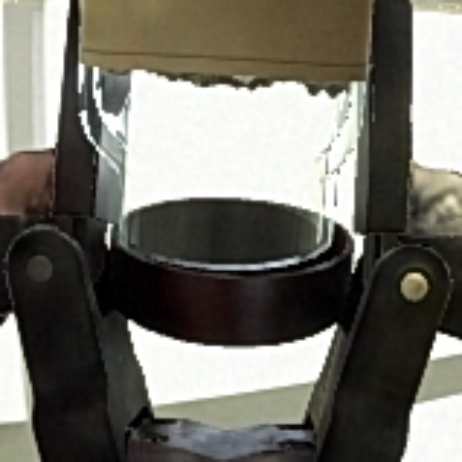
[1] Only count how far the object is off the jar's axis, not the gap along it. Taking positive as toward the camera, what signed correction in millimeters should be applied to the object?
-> +5 mm
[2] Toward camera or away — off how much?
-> 5 mm away from the camera.
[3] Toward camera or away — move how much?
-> 5 mm toward the camera.
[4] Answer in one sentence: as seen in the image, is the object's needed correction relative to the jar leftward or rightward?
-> Its needed correction is leftward.
